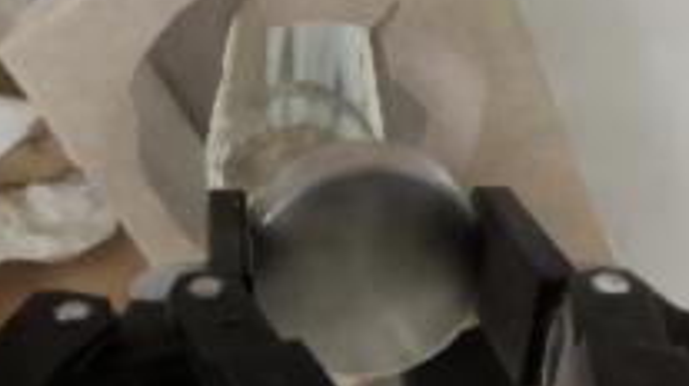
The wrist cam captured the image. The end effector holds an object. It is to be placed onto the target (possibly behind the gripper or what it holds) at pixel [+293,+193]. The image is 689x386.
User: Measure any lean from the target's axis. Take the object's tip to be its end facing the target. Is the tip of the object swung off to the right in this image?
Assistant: No.
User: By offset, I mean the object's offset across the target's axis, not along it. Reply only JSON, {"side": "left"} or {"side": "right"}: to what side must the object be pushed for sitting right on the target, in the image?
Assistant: {"side": "left"}
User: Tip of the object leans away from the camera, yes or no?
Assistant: Yes
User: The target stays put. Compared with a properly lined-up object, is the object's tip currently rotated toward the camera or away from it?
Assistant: The tip is rotated 8° away from the camera.
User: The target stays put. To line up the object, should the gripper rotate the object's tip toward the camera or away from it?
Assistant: Rotate the tip 8° toward the camera.
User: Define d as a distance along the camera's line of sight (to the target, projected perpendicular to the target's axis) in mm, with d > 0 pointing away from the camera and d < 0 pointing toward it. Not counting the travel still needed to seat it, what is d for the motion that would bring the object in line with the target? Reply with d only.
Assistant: 5
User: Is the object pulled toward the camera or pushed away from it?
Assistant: pulled
